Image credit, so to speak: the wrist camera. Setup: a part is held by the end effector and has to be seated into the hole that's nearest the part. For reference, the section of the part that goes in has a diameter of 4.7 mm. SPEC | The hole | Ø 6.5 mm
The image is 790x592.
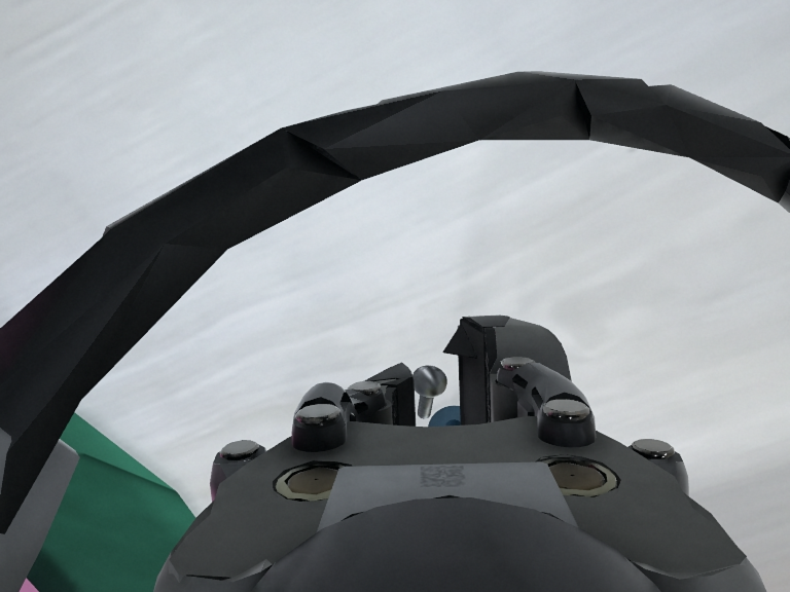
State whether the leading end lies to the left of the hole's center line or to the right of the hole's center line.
Left

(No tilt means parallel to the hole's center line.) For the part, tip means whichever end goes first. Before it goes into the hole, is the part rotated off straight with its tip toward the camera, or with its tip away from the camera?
It's rotated with its tip away from the camera.

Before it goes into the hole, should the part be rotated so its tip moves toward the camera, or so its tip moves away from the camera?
It should be rotated so its tip moves toward the camera.

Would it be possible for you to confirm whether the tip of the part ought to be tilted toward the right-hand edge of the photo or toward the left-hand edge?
It ought to be tilted toward the right-hand edge.

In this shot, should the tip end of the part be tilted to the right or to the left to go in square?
It should be tilted to the right.

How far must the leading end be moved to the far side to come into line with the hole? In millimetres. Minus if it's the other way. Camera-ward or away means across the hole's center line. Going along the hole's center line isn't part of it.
1.5

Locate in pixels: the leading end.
(423, 413)

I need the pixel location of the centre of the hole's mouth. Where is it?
(453, 427)

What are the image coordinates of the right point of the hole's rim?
(462, 425)

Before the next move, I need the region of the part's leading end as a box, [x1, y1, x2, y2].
[417, 407, 430, 419]

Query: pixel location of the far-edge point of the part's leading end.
(422, 407)

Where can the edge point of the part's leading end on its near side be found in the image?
(424, 419)

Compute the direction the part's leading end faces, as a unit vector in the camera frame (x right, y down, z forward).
[-0.05, 0.68, 0.74]

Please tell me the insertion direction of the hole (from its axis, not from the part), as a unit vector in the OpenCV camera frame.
[0.17, 0.70, 0.69]

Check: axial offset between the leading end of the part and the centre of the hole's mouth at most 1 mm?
No

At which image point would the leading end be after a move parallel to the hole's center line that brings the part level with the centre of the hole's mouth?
(429, 435)

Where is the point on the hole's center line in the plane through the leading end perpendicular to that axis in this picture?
(449, 404)
